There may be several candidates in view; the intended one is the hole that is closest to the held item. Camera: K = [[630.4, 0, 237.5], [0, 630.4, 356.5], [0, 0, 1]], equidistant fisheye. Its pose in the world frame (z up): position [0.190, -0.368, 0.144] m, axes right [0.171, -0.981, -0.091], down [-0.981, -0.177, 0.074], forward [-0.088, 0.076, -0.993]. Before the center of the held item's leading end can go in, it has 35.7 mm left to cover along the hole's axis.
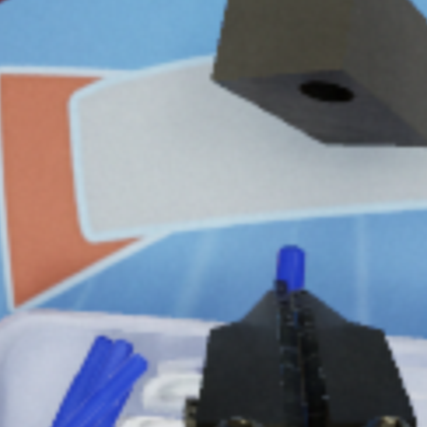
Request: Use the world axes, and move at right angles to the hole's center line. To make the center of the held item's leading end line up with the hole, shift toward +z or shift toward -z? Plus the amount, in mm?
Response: Unclear from this view: probably between 5.0 mm -z and 5.0 mm +z. I'd look again from closer, or from another side.
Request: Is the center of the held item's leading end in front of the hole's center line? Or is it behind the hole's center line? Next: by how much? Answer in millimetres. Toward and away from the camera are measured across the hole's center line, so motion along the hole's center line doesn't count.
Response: Can't tell exactly from this view: probably between 7.0 mm in front and 3.0 mm behind. I'd look again from closer, or from another side.
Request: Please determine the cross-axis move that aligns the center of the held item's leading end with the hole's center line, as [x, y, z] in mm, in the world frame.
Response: [0.0, -1.8, -1.7]
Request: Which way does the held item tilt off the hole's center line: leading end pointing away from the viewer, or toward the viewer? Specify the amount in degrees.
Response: Can't tell exactly from this view: somewhere between 10° toward and 19° away. A closer look or another angle would help.
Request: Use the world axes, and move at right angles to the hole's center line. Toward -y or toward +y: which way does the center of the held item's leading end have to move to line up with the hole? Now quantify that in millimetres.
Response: 1.8 mm -y
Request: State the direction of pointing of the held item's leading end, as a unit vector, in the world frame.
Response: [1.00, 0.09, 0.01]
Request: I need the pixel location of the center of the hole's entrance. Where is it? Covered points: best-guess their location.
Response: (326, 92)
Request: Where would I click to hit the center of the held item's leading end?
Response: (292, 246)
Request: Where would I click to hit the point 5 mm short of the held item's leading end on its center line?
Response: (290, 270)
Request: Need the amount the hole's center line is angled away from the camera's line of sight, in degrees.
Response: 70
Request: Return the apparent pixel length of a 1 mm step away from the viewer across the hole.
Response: 1.5
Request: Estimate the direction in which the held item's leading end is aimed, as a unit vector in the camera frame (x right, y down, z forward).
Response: [0.08, -0.99, -0.09]
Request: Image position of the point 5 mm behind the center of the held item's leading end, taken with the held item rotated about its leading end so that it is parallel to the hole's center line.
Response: (288, 270)
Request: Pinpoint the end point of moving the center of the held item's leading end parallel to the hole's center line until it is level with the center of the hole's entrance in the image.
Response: (318, 88)
